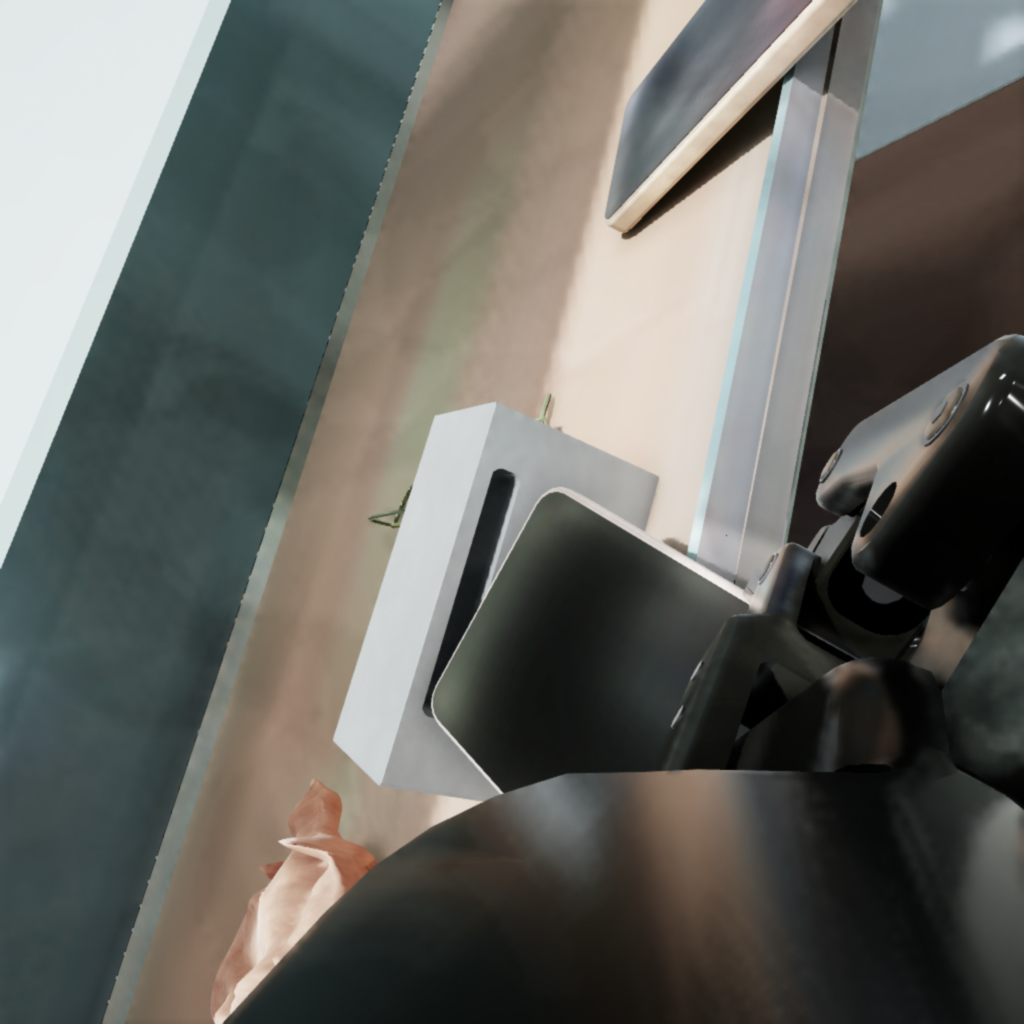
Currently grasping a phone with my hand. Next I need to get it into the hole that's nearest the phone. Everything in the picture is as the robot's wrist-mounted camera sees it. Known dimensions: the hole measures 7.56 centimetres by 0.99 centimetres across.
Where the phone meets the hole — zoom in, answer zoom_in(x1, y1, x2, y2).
zoom_in(340, 380, 810, 850)
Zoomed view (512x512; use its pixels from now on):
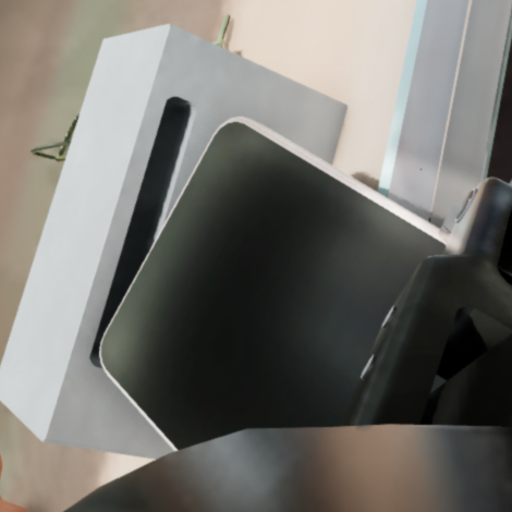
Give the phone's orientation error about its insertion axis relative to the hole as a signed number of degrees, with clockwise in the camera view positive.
2°
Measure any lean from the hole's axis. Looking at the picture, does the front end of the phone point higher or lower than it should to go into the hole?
higher
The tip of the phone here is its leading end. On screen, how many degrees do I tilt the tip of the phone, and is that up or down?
19°, down
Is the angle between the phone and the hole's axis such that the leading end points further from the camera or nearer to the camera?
Nearer
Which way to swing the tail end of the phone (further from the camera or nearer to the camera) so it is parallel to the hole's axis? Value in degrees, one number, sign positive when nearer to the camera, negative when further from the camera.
17
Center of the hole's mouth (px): (144, 230)
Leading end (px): (165, 236)
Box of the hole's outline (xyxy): [90, 96, 195, 370]
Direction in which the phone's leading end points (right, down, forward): [-0.60, -0.40, 0.69]
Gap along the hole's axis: 12.0 mm
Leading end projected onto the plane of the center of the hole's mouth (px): (145, 230)
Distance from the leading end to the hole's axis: 0.1 mm
